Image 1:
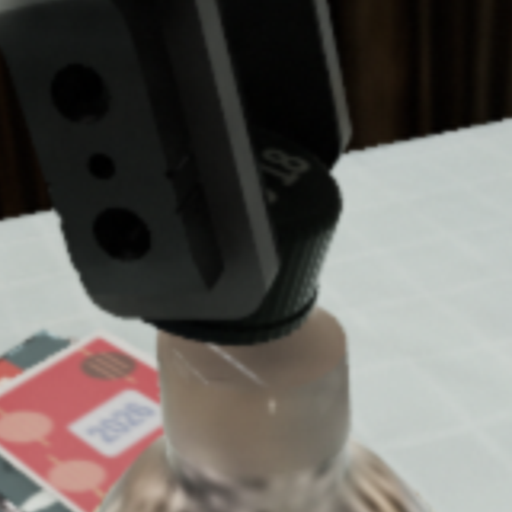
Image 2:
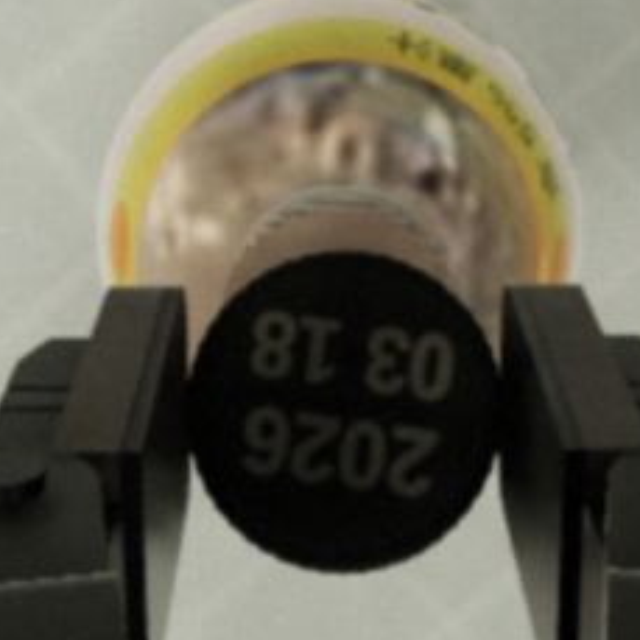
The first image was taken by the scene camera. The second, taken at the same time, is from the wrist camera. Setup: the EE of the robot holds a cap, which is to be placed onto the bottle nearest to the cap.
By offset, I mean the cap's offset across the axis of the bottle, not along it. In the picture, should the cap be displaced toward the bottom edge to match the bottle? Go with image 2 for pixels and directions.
No
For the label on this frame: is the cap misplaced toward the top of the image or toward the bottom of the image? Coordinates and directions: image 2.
Bottom
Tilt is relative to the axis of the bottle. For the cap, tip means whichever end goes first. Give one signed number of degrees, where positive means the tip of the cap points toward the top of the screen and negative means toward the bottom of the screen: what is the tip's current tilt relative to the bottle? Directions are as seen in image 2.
-18
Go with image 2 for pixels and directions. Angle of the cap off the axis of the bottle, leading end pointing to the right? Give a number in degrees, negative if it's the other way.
0
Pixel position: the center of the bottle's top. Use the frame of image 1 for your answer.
x=248, y=338
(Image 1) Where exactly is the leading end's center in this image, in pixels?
x=198, y=271
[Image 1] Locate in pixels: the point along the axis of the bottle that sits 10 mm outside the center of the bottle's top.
x=245, y=275
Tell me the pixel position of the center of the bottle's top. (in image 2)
x=340, y=329
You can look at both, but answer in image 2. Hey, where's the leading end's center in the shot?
x=343, y=413
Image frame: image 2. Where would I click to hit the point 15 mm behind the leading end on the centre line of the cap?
x=345, y=405
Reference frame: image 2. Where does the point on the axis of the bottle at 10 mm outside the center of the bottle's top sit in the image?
x=341, y=351
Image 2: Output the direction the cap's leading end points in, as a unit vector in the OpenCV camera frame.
[-0.02, 0.20, 0.98]
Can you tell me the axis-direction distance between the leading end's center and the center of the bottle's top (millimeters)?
10 mm
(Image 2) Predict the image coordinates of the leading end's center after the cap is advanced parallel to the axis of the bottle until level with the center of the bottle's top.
x=342, y=388
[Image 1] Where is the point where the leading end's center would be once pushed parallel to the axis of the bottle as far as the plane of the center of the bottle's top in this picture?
x=202, y=332
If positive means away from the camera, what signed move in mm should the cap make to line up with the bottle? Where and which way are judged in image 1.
-2 mm
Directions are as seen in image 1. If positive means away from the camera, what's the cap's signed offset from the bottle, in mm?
+2 mm
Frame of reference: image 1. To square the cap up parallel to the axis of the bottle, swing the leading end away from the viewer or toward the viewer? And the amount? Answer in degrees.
toward, 6°
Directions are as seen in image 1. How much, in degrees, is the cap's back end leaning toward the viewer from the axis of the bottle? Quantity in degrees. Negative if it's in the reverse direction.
6
